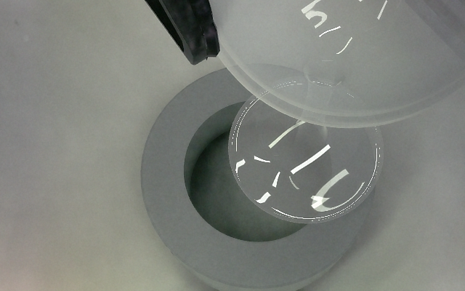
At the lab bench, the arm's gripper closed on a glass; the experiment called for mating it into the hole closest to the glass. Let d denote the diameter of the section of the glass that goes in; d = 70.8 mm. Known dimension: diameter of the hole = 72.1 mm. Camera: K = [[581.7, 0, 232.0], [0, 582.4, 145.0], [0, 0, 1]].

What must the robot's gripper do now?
Shift the glass 20.9 mm left and 7.6 mm to the near side. Then push it straight in.
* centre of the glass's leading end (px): (305, 149)
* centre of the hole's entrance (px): (257, 168)
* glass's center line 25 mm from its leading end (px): (309, 129)
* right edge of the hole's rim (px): (331, 179)
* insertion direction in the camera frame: [0.03, 0.34, 0.94]
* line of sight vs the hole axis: 17.6°
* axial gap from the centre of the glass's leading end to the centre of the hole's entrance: 15.6 mm
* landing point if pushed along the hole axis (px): (302, 159)
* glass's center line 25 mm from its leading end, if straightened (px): (310, 129)
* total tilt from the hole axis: 0.6°
